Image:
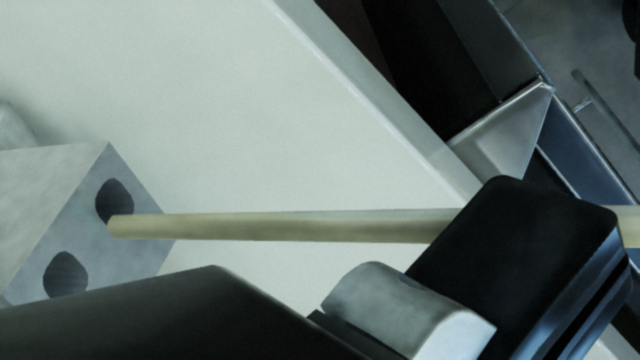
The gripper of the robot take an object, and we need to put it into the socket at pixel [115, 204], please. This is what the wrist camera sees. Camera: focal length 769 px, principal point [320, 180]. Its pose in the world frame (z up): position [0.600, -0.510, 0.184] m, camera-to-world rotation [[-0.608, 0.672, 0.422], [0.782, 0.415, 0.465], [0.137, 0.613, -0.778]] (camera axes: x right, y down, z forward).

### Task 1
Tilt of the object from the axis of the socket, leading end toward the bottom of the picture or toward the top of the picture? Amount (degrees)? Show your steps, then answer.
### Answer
Leading end at [115, 226]
50 mm back along its center line: [323, 227]
If it were straight, that would be at [322, 222]
The difference has a component of 4.4 px toward the bottom of the picture
At about 5.65 px/mm, that's 4.4 / 5.65 = 0.8 mm
Its tail end leans asin(0.8 / 50) = 1° that way, so its leading end points toward the top of the picture
Answer: 1° up
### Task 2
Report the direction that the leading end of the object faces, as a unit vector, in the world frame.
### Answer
[0.76, -0.44, -0.49]
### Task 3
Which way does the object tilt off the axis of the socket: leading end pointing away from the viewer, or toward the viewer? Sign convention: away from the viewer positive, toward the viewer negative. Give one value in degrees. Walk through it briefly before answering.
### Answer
Leading end at [115, 226]
50 mm back along its center line: [323, 227]
If it were straight, that would be at [322, 222]
The difference has a component of 0.8 px away from the viewer
At about 2.81 px/mm, that's 0.8 / 2.81 = 0.3 mm
Its tail end leans asin(0.3 / 50) = 0° that way
Answer: 0
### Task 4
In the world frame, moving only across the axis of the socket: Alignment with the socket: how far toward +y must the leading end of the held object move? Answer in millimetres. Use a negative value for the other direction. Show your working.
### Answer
Move toward the bottom of the picture ≈ -4.8 mm, along [0.64, 0.42, 0.65]
Move away from the viewer ≈ 6.3 mm, along [0.07, 0.80, -0.59]
y: -4.8 × 0.42 + 6.3 × 0.8 = 3.0 mm
Answer: +3.0
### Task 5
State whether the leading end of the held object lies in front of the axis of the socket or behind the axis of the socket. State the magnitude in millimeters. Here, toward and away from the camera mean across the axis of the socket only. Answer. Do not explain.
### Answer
6.3 mm in front
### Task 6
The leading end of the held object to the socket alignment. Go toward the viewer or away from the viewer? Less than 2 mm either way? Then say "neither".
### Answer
Away
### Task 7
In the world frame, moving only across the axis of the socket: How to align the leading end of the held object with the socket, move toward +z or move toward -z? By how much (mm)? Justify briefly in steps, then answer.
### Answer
Move toward the bottom of the picture ≈ -4.8 mm, along [0.64, 0.42, 0.65]
Move away from the viewer ≈ 6.3 mm, along [0.07, 0.80, -0.59]
z: -4.8 × 0.65 + 6.3 × -0.59 = -6.8 mm
Answer: 6.8 mm -z
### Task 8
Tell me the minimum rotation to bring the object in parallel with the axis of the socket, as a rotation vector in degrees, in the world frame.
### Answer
[0, -1, 1]
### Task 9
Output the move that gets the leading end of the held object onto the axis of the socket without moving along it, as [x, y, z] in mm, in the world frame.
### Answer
[-2.6, 3.1, -6.8]
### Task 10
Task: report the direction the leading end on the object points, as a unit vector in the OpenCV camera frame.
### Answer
[-0.87, 0.03, 0.49]
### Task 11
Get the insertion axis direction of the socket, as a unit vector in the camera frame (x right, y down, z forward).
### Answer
[-0.87, 0.04, 0.50]
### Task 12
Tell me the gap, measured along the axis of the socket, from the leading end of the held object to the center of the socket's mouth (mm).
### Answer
6.4
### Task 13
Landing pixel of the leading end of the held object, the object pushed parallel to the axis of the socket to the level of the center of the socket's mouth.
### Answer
[93, 227]
